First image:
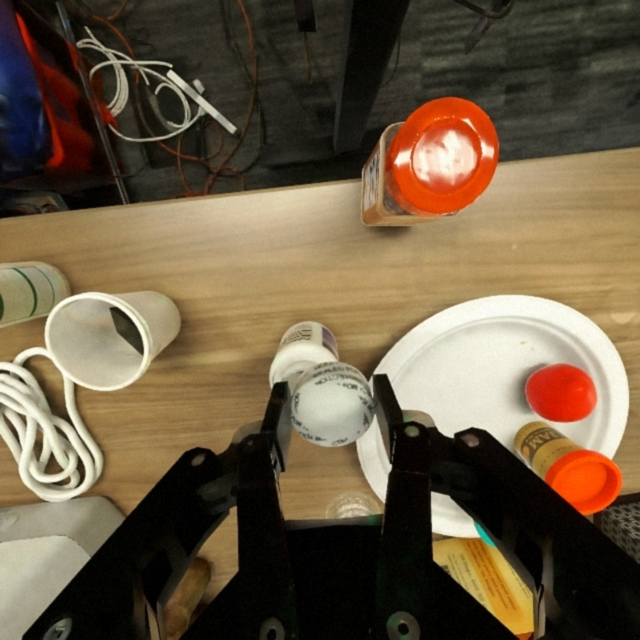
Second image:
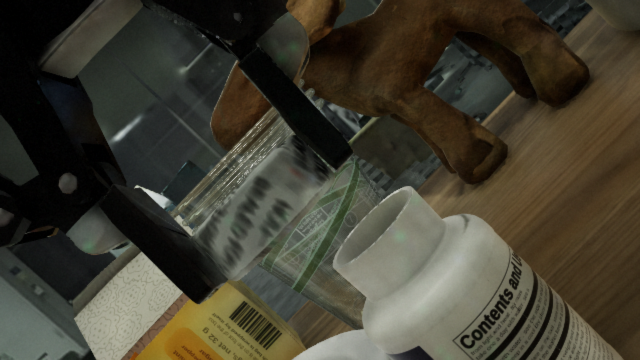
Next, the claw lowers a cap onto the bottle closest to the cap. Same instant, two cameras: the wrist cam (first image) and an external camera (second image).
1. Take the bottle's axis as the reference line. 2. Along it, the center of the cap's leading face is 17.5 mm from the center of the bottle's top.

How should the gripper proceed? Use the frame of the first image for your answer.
Tilt the cap's back end 5.4° towards the camera, pivoting on its leading end. Shift the cap 15.1 mm left and 9.3 mm away from the camera. Then guide it straight on.
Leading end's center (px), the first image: [331, 394]
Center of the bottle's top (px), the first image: [303, 394]
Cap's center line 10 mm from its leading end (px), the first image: [332, 405]
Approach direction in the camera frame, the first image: [0.00, -0.24, 0.97]
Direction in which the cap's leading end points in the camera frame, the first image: [0.00, -0.33, 0.94]
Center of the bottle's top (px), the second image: [371, 226]
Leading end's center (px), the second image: [286, 230]
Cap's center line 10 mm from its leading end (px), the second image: [259, 203]
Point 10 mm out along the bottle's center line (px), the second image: [346, 201]
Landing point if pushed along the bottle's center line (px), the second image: [333, 274]
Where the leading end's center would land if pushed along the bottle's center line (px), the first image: [330, 379]
